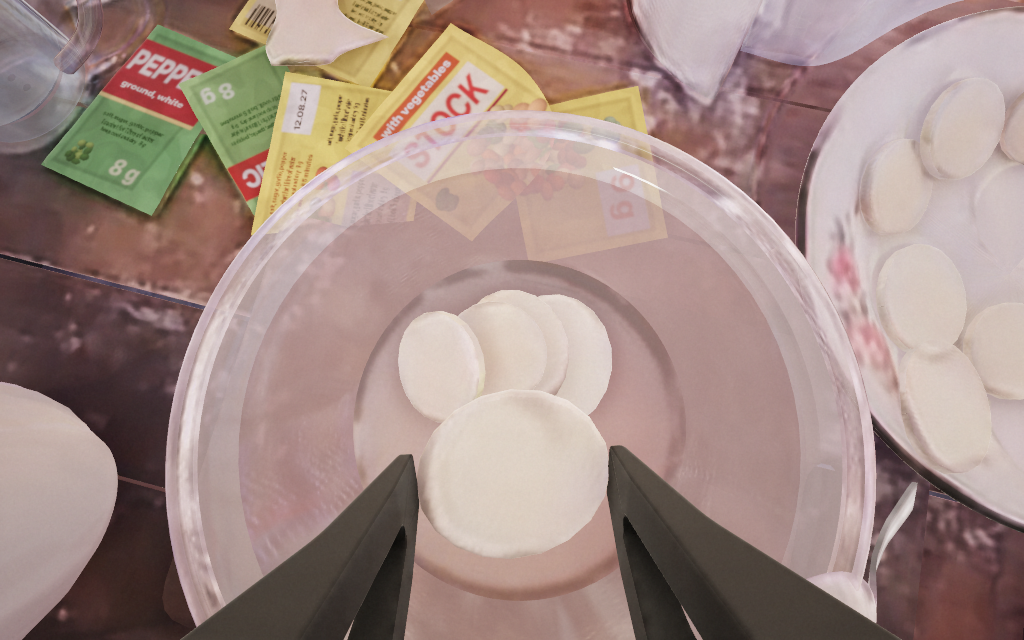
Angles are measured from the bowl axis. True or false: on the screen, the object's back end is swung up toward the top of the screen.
False
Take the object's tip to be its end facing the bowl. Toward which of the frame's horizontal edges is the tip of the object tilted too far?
Toward the top edge
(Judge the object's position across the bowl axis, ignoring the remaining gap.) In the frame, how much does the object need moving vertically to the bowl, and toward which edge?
8.0 mm, toward the top edge
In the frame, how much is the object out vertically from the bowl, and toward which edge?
8.0 mm, toward the bottom edge
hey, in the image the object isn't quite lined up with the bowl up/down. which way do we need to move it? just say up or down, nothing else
up
